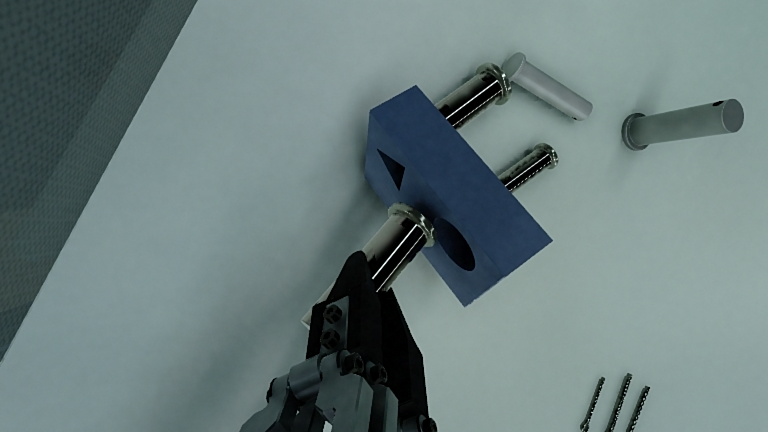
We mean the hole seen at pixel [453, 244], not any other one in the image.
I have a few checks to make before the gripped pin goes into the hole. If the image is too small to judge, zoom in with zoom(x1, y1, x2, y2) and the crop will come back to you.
zoom(260, 90, 490, 320)
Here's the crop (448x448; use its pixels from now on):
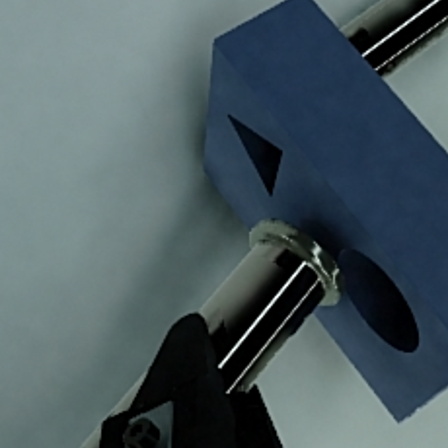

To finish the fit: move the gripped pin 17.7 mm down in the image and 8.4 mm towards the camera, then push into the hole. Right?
Not yet. Tilt the gripped pin's tail end 16° up in the image and 4° away from the camera, pivoting on its leading end. Then make that move, and slide it straight in.

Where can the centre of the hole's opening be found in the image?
[376, 301]

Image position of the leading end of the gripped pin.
[302, 256]

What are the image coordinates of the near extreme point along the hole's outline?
[398, 289]

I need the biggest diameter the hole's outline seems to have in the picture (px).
124

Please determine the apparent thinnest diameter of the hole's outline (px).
45

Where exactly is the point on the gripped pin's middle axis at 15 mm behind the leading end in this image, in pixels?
[262, 303]

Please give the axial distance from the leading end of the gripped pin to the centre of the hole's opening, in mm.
5.6

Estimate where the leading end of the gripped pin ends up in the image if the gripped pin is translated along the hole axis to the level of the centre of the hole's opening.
[321, 244]

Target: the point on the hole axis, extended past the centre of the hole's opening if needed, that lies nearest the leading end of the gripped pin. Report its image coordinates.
[357, 314]

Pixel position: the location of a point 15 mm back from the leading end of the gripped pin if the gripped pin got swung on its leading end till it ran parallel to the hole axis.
[249, 291]
